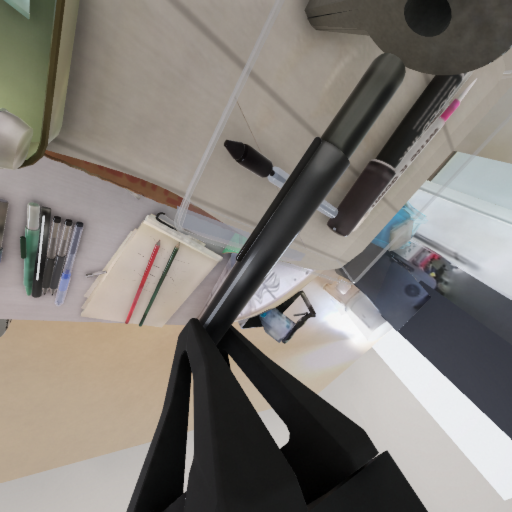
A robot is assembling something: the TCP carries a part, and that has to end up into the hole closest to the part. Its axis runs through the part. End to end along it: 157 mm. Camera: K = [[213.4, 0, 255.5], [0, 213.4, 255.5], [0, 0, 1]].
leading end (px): (392, 65)
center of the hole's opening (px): (426, 15)
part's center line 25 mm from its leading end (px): (343, 135)
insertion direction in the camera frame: [0.52, -0.77, -0.36]
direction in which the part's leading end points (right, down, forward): [0.54, -0.79, -0.29]
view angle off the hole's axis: 57°
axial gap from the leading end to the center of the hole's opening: 9.6 mm
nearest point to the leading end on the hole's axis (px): (401, 52)
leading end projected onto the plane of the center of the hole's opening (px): (414, 32)
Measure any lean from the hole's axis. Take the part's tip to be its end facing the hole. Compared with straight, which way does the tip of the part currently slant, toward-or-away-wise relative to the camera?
Away from the camera
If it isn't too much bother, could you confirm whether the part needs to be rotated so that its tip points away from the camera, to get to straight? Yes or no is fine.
No
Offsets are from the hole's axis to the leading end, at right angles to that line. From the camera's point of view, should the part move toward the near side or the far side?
Toward the near side.
